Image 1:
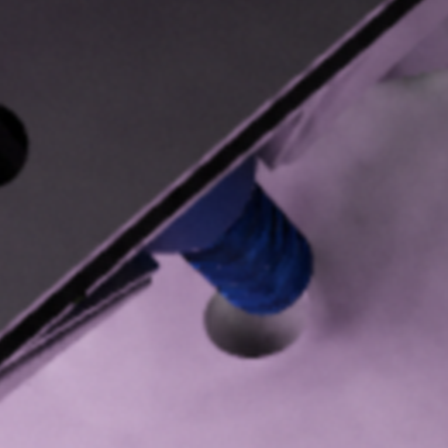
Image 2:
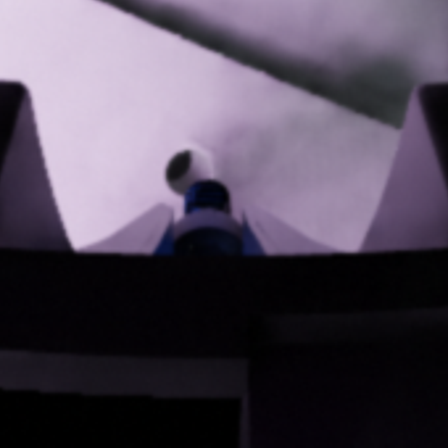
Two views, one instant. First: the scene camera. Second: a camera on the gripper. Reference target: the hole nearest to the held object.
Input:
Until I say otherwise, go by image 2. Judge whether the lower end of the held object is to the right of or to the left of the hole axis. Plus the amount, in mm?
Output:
0.7 mm right
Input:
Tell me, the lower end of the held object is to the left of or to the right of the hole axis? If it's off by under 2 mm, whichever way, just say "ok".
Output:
ok
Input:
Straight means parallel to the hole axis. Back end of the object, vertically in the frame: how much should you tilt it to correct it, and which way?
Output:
8°, up
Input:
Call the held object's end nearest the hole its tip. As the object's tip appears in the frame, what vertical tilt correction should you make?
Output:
Tip tilted down
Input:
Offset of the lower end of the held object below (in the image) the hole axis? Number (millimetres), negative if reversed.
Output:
3.0
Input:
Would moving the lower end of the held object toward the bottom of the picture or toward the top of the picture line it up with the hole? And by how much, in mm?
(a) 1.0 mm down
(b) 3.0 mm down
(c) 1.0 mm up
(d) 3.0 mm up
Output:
d
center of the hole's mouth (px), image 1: [256, 312]
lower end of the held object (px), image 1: [266, 268]
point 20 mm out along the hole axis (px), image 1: [215, 161]
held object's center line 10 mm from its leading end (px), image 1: [224, 224]
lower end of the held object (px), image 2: [207, 199]
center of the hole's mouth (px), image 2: [189, 173]
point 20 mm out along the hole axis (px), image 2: [223, 197]
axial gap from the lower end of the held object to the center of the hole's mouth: 8.8 mm
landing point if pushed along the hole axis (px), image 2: [193, 188]
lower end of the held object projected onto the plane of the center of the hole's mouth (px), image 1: [282, 331]
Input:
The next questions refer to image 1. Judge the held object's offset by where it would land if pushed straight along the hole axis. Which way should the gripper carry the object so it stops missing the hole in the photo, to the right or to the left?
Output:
It should carry it to the left.
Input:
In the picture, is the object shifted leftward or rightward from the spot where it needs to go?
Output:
It's shifted rightward.
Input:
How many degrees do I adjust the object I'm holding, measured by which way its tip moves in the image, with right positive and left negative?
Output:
-13°
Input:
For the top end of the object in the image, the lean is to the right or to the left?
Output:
left
